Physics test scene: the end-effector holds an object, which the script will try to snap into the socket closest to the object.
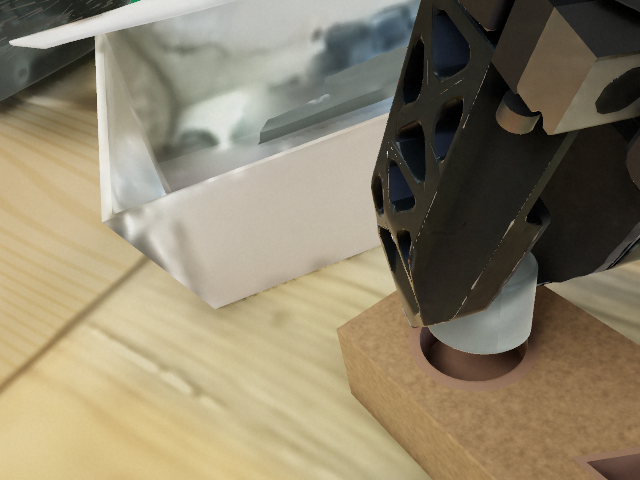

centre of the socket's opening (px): (472, 338)
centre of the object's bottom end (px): (477, 323)
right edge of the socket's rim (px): (527, 339)
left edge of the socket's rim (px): (419, 337)
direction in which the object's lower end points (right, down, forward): [0.07, 0.87, 0.48]
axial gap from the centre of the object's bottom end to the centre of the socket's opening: 6.5 mm
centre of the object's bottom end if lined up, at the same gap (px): (472, 318)

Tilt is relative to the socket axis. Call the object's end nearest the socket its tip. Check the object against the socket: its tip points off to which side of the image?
Left

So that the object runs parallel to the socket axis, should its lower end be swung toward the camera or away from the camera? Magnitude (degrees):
12° away

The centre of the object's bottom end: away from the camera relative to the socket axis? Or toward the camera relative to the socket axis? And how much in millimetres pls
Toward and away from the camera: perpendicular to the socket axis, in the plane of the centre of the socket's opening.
1.3 mm toward

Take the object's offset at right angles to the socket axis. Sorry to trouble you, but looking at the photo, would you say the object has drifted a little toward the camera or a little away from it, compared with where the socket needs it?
toward

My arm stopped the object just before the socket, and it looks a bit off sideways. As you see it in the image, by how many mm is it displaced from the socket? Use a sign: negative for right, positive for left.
-1.2 mm

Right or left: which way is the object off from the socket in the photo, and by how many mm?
Right, 1.2 mm
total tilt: 12°
